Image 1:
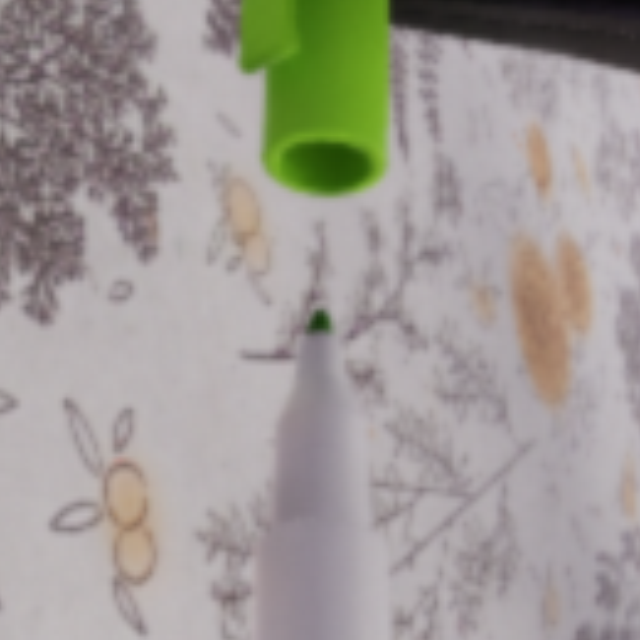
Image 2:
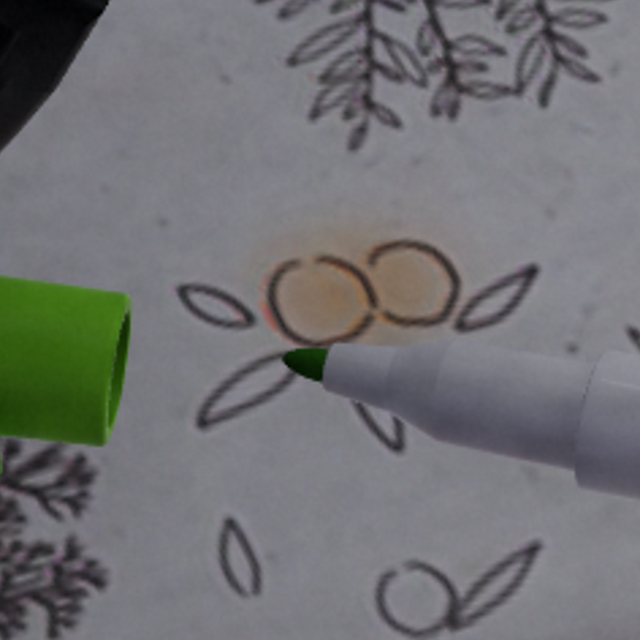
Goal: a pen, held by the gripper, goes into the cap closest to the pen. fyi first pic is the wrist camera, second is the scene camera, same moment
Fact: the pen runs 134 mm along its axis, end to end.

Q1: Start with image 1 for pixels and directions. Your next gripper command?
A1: Swing the pen's tail end 12.5° further from the camera, pivoting on its leading end. Shift the pen 5.9 mm nearer to the camera. Then guide it straight in.
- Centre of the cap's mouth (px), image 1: [324, 165]
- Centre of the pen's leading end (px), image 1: [319, 309]
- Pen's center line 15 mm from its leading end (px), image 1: [320, 455]
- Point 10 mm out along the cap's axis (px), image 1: [320, 266]
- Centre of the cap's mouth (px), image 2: [117, 370]
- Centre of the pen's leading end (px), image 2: [282, 357]
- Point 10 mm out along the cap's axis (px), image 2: [255, 388]
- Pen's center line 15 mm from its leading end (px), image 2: [479, 396]
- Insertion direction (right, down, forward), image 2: [-0.99, -0.13, 0.01]
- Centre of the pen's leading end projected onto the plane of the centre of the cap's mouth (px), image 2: [128, 336]
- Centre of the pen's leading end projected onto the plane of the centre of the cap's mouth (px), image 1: [323, 197]
